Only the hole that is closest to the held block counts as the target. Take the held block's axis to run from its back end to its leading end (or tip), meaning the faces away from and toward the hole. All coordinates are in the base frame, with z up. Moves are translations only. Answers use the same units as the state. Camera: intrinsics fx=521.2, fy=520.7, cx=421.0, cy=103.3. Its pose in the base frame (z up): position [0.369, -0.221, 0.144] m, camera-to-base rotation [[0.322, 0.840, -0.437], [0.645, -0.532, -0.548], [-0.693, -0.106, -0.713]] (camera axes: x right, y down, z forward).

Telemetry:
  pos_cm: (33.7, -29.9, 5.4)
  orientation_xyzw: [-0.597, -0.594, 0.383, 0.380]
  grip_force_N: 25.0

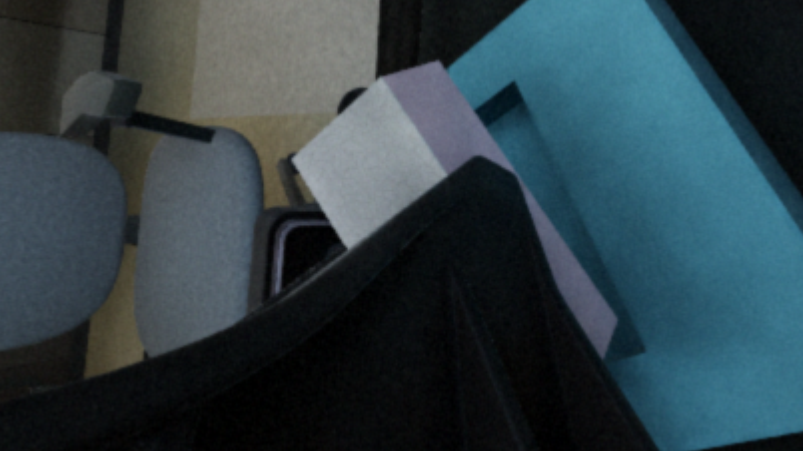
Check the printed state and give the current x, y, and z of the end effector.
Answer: (33.7, -29.9, 5.4)
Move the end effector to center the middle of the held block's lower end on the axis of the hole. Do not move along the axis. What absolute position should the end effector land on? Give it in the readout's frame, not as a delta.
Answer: (34.1, -29.9, 5.4)
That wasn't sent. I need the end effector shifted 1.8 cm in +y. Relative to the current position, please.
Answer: (0.0, 1.8, 0.0)
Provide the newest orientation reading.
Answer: [-0.597, -0.594, 0.383, 0.380]
